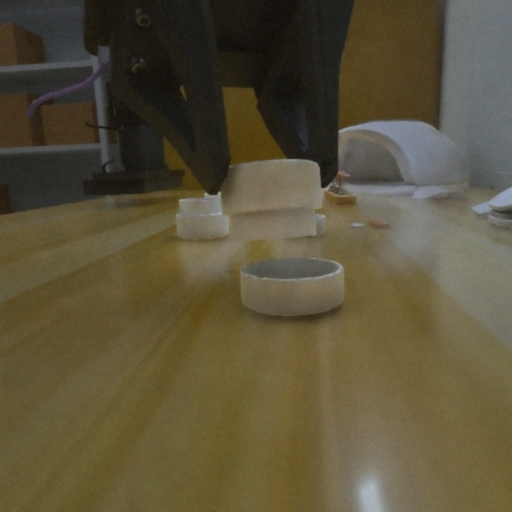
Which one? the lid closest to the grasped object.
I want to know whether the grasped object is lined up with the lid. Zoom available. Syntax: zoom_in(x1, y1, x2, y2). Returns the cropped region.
zoom_in(180, 150, 400, 370)
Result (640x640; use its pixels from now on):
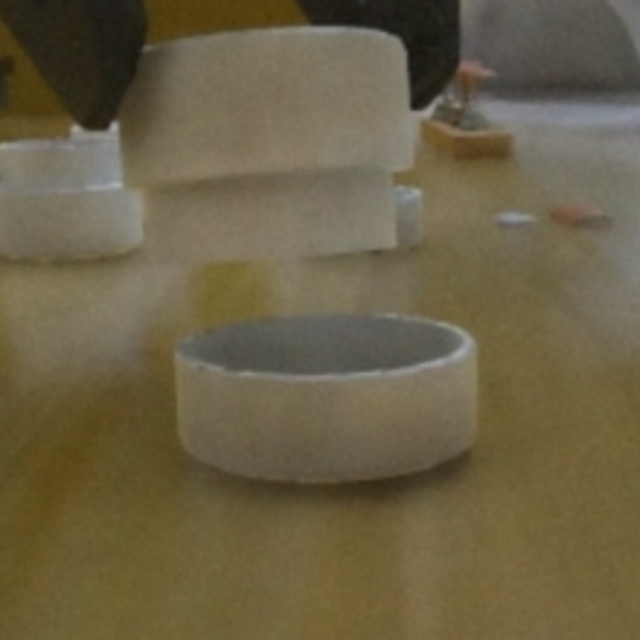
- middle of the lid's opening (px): (324, 342)
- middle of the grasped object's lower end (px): (273, 256)
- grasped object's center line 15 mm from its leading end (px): (264, 127)
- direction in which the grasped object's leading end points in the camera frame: [0.07, 1.00, 0.06]
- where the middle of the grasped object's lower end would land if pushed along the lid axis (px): (275, 328)
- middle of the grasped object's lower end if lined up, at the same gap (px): (322, 265)

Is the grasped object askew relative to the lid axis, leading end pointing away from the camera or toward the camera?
toward

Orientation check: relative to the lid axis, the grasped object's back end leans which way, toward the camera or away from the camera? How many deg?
8 degrees away

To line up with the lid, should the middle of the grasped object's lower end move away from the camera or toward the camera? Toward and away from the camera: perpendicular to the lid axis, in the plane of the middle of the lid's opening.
toward

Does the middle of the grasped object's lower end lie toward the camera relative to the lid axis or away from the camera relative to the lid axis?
away
